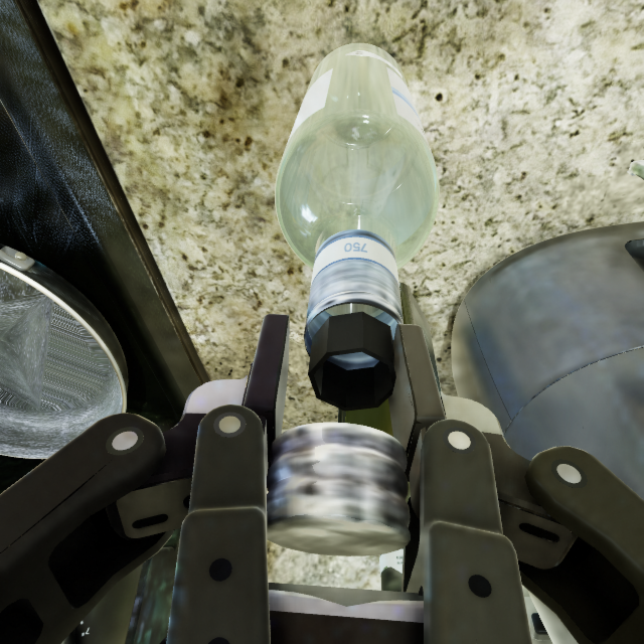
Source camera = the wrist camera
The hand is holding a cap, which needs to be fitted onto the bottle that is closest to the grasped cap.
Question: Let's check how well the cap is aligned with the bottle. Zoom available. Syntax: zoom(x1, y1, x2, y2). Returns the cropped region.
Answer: zoom(170, 260, 470, 560)
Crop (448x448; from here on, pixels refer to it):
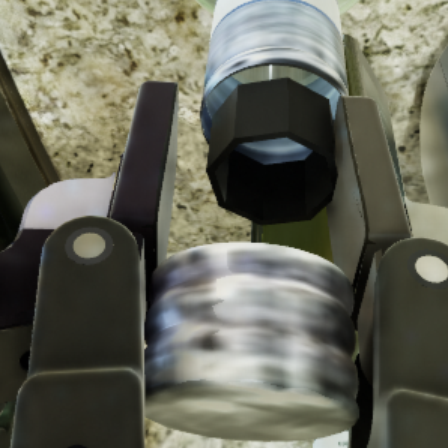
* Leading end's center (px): [251, 285]
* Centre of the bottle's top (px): [274, 181]
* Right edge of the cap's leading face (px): [352, 290]
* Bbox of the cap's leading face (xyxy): [151, 240, 353, 321]
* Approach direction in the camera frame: [0.06, -0.62, 0.78]
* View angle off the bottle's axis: 46°
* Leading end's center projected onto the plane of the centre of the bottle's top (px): [256, 168]
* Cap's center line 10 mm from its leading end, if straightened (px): [248, 347]
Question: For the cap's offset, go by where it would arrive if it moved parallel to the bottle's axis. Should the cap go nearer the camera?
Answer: No
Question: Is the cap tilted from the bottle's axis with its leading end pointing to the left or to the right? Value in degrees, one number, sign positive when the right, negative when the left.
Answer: 0
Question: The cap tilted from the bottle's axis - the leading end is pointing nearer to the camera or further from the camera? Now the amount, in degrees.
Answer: 13° nearer
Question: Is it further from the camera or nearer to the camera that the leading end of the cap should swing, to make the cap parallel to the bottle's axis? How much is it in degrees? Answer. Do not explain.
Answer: 13° further
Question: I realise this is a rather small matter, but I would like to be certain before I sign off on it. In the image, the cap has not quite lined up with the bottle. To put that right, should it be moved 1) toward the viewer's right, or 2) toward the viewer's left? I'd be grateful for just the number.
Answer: 1
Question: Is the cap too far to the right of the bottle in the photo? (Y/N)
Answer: N
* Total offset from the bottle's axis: 4.5 mm
